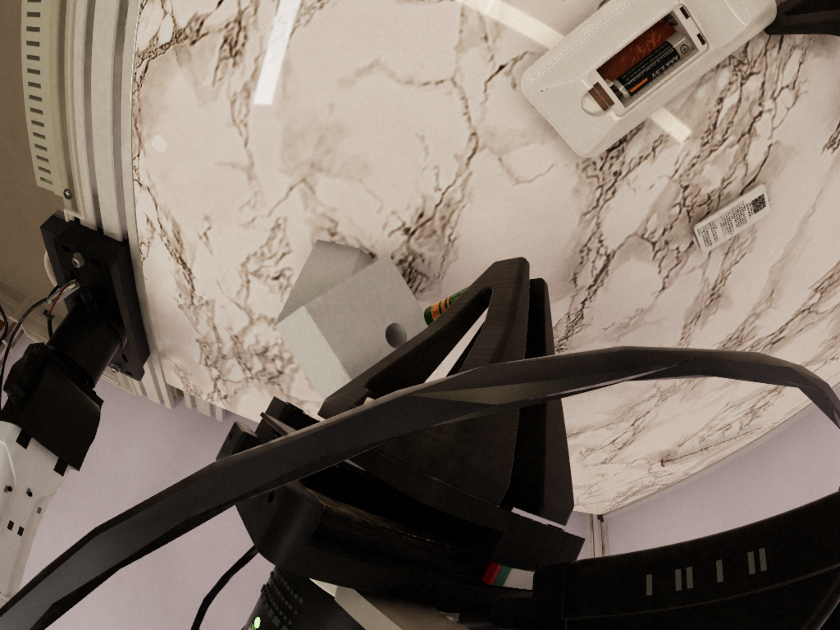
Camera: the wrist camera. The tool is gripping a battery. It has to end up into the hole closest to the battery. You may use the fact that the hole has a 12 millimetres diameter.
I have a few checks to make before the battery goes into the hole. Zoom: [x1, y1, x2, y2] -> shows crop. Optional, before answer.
[360, 270, 480, 390]
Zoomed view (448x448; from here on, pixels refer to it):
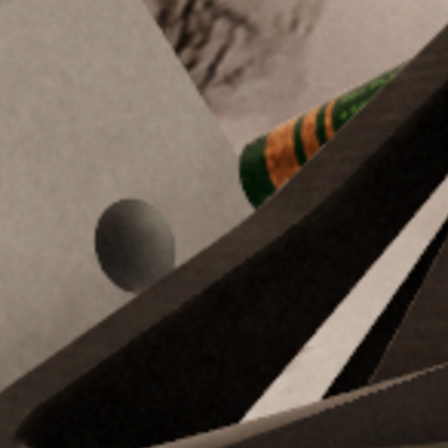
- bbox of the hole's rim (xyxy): [94, 198, 175, 293]
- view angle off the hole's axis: 35.1°
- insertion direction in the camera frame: [-0.59, 0.23, 0.77]
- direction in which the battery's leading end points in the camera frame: [-0.69, 0.35, 0.63]
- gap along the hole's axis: 29 mm
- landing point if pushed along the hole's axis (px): (118, 238)
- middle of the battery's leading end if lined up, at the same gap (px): (283, 195)

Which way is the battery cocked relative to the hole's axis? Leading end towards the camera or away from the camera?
towards

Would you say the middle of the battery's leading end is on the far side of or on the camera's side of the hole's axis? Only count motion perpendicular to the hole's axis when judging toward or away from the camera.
camera's side

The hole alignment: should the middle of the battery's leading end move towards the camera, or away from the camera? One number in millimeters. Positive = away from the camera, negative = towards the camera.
2
